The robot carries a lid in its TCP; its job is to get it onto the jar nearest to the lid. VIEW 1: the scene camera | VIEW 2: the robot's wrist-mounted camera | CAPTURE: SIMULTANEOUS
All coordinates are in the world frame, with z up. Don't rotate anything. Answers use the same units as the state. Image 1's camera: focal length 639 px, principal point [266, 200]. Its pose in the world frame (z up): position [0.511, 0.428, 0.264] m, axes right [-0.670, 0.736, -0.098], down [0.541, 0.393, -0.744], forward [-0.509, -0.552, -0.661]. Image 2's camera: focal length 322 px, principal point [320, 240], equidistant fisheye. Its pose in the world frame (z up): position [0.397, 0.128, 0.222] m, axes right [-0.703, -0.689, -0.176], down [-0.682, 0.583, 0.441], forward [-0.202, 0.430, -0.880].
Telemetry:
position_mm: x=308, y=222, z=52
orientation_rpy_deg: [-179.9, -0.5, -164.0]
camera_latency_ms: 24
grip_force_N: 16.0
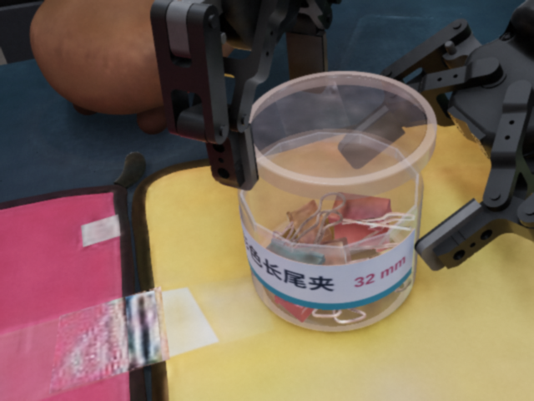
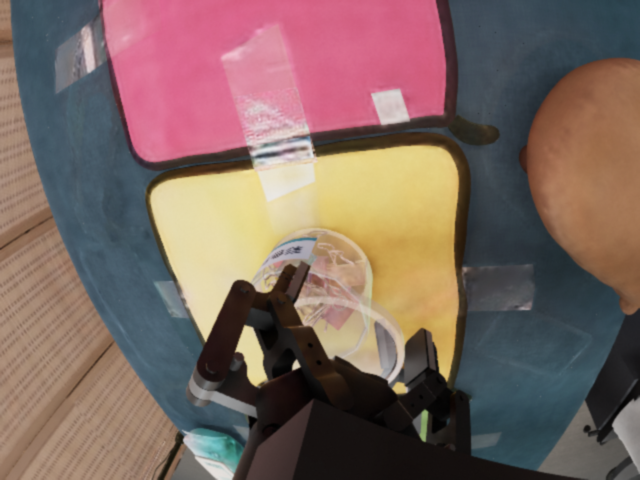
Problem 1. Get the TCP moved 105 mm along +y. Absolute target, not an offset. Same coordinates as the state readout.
x=308, y=327, z=52
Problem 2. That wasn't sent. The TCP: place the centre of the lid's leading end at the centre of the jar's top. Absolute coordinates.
x=330, y=233, z=39
